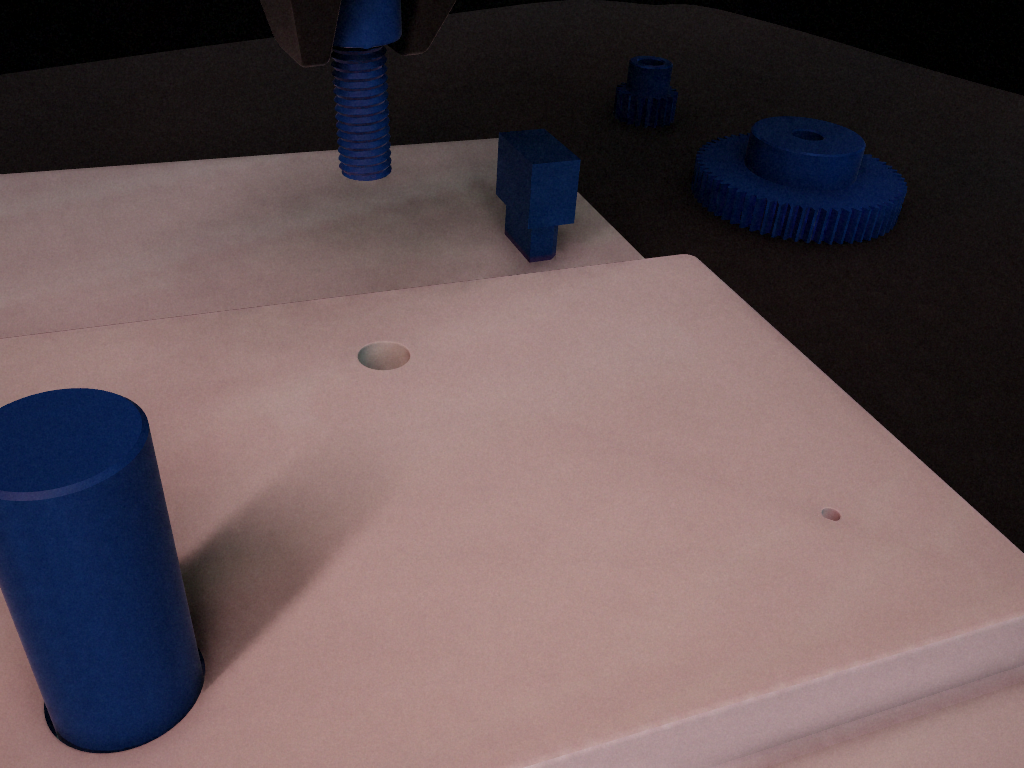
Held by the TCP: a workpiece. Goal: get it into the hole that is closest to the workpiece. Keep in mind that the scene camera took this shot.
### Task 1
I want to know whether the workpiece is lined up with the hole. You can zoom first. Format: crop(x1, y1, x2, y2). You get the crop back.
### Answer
crop(60, 0, 630, 570)
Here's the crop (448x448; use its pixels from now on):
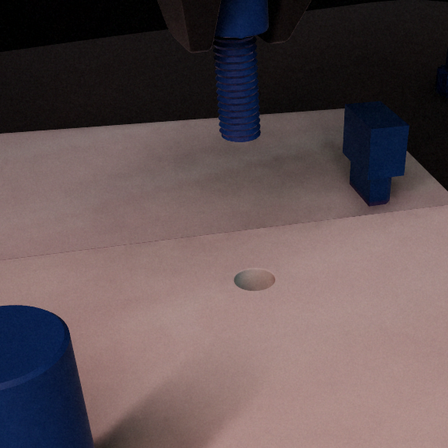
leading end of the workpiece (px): (240, 134)
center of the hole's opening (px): (254, 279)
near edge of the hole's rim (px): (255, 290)
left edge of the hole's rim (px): (234, 279)
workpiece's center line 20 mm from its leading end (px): (234, 30)
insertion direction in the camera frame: [-0.06, 0.82, 0.57]
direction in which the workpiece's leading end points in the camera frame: [-0.04, 0.81, 0.58]
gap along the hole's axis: 33.6 mm
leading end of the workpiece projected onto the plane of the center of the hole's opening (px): (245, 275)
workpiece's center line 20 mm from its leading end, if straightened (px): (236, 30)
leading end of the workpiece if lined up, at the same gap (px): (250, 137)
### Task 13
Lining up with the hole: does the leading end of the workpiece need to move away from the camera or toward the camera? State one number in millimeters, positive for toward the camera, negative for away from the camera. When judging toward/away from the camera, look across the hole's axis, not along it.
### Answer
+1.6
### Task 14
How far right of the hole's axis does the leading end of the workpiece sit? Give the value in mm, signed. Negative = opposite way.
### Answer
-2.0
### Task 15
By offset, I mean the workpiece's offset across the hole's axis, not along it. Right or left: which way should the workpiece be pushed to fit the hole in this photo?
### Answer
It should be pushed to the right.
